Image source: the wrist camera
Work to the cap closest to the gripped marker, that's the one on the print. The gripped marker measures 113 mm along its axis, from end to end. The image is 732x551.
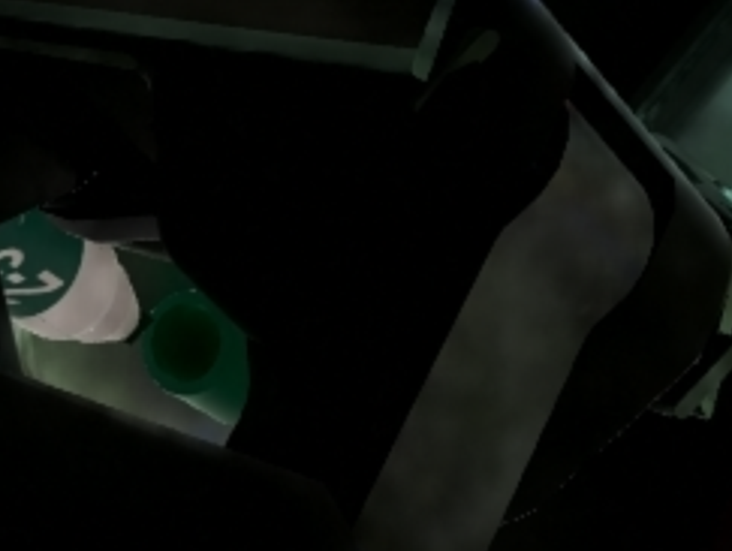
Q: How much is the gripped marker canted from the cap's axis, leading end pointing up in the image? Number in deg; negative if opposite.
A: -4
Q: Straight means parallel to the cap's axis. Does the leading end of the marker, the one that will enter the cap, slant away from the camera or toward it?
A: toward
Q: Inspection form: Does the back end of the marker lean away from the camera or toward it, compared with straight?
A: The back end leans 2° away from the camera.
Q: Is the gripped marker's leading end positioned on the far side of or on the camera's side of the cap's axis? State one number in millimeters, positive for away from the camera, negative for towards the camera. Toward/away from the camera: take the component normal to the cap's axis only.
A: -10
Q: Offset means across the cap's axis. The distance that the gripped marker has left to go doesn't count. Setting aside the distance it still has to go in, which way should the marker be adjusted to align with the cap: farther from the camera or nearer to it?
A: Farther
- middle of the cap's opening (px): (185, 341)
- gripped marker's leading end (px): (142, 327)
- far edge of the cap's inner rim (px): (155, 325)
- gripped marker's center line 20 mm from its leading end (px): (72, 278)
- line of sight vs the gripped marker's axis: 34°
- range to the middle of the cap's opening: 28.8 cm
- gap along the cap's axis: 29 mm
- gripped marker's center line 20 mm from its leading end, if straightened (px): (71, 289)
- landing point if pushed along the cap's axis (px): (232, 375)
